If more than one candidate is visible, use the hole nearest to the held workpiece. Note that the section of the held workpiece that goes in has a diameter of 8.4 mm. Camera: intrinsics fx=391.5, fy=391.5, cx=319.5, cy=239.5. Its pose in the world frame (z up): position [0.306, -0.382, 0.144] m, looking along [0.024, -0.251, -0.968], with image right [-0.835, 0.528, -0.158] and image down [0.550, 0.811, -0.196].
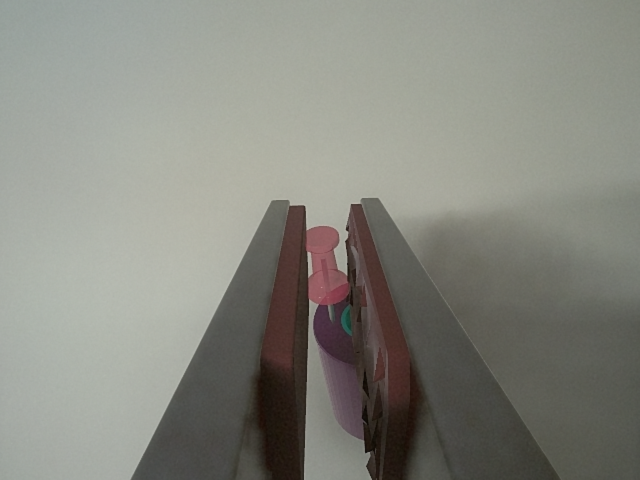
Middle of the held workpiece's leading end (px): [333, 325]
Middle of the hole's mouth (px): [366, 318]
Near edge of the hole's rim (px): [369, 336]
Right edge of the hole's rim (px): [387, 315]
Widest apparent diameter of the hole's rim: 43 px
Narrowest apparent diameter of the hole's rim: 34 px
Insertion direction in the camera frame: [0.13, 0.76, 0.64]
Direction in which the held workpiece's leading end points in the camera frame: [0.12, 0.82, 0.57]
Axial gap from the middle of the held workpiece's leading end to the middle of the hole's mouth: 3 mm
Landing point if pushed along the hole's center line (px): [334, 333]
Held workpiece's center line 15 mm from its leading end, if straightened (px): [324, 277]
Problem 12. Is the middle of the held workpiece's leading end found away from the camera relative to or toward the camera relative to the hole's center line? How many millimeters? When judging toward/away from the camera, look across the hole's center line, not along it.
3 mm toward
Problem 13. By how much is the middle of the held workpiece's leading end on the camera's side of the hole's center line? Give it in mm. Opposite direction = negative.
3
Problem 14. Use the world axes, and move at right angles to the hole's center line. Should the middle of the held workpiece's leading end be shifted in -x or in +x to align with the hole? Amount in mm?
7 mm -x
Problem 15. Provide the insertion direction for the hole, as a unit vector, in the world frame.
[0.32, 0.52, -0.79]
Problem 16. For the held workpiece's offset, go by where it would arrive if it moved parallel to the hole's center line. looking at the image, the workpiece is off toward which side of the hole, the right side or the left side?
the left side
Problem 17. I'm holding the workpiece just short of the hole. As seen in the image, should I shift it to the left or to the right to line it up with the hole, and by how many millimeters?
To the right, 7 mm
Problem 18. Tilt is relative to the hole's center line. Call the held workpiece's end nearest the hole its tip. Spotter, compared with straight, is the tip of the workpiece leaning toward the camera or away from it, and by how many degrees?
Toward the camera, 5.5°
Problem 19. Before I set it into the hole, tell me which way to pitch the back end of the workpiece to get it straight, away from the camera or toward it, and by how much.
Toward the camera by 5.5°
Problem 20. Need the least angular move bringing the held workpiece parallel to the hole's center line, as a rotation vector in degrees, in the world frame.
[-5, 3, 0]
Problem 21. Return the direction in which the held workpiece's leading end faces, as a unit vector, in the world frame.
[0.36, 0.59, -0.73]
